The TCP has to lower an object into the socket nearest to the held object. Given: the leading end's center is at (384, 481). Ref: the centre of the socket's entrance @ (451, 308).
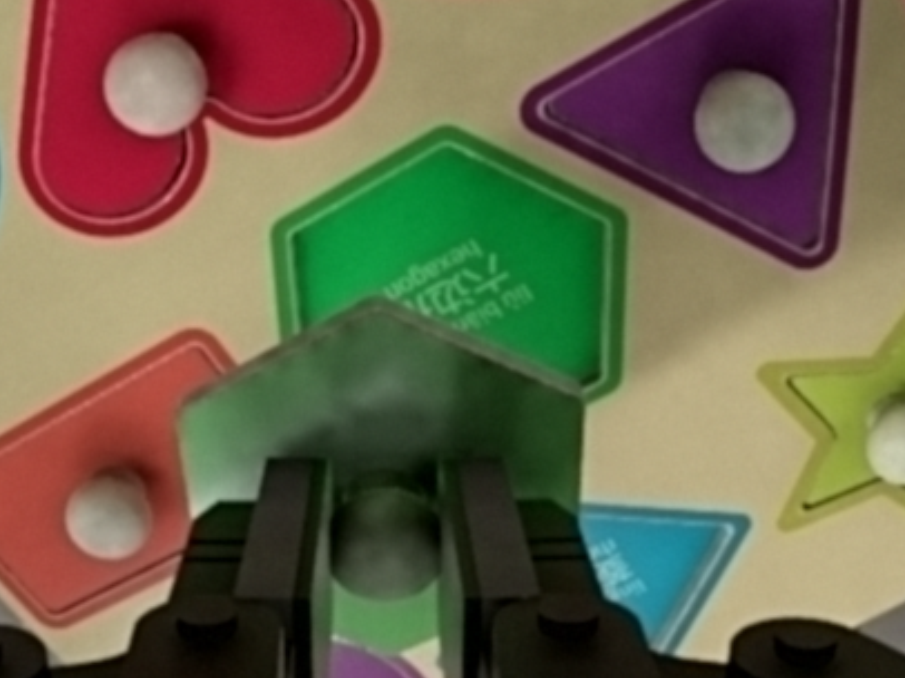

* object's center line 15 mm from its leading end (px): (385, 572)
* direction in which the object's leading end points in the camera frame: [-0.02, -0.51, 0.86]
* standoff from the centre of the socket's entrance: 50 mm
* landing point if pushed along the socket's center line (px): (388, 272)
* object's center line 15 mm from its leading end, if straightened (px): (382, 566)

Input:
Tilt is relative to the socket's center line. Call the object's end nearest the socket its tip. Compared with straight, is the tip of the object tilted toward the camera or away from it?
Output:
The tip is tilted 3° toward the camera.

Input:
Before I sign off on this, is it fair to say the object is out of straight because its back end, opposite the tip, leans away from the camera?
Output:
Yes

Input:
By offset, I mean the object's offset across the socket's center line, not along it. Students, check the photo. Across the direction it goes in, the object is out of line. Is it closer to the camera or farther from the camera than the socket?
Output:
Closer
